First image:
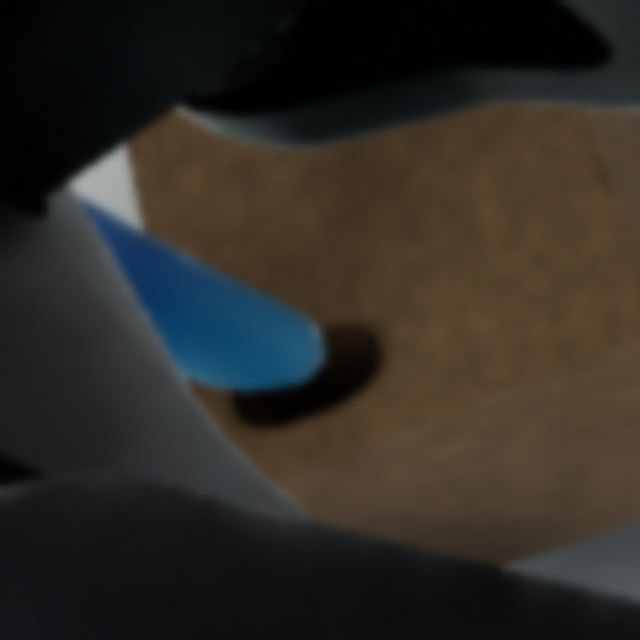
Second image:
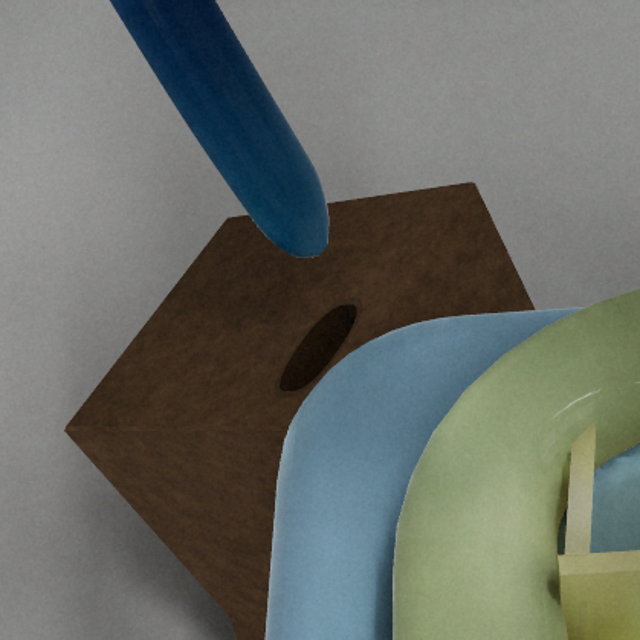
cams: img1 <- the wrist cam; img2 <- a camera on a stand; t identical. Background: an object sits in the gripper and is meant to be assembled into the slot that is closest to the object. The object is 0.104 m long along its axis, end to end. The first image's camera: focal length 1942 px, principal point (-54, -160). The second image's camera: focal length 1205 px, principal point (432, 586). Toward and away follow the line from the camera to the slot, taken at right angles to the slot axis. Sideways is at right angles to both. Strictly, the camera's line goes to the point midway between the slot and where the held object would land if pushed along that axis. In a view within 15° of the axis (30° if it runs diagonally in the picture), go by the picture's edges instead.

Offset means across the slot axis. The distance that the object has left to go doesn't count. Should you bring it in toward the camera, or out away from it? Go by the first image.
Out away from it

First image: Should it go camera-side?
No.

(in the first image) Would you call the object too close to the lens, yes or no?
Yes
